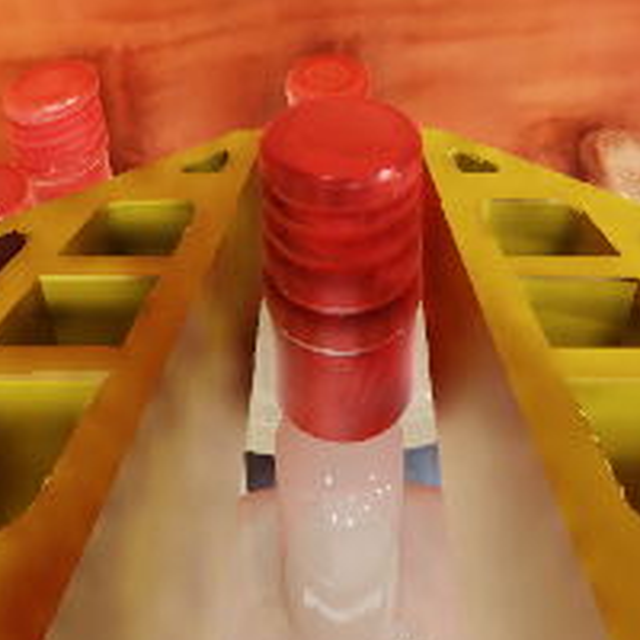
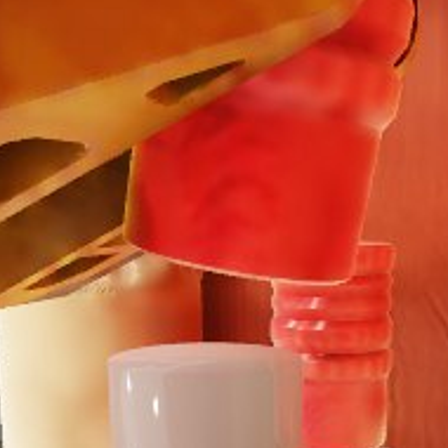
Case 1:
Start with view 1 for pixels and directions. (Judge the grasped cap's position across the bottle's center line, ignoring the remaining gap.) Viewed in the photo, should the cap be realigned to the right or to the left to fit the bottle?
Left
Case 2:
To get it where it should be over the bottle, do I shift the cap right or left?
left
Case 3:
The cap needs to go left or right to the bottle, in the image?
Left
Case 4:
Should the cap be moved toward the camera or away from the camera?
toward the camera
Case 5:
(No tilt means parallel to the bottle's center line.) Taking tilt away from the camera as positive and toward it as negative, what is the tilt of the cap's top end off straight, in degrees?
+11°
